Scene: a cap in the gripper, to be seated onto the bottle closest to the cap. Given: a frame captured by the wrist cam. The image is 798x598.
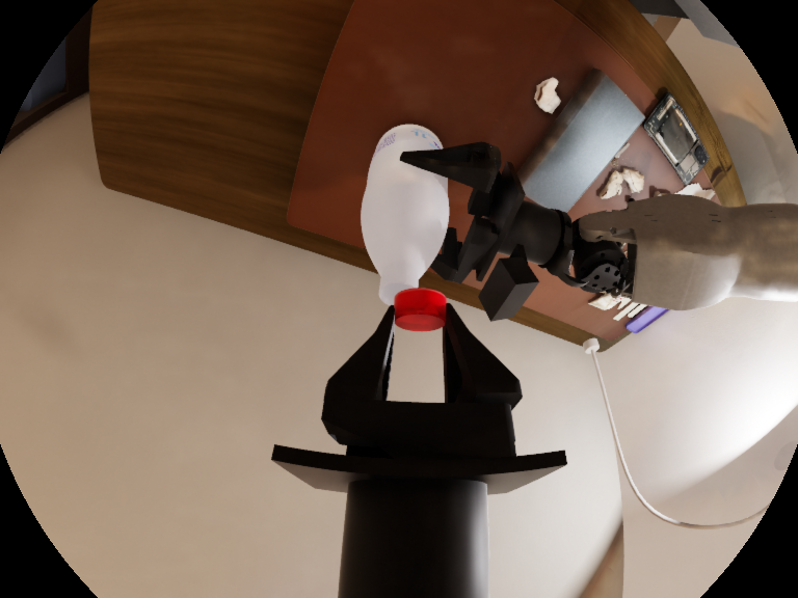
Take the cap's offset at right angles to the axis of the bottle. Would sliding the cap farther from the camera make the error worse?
No

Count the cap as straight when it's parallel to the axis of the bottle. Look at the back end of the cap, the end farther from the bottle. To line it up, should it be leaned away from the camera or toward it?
Toward it

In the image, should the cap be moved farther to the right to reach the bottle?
No
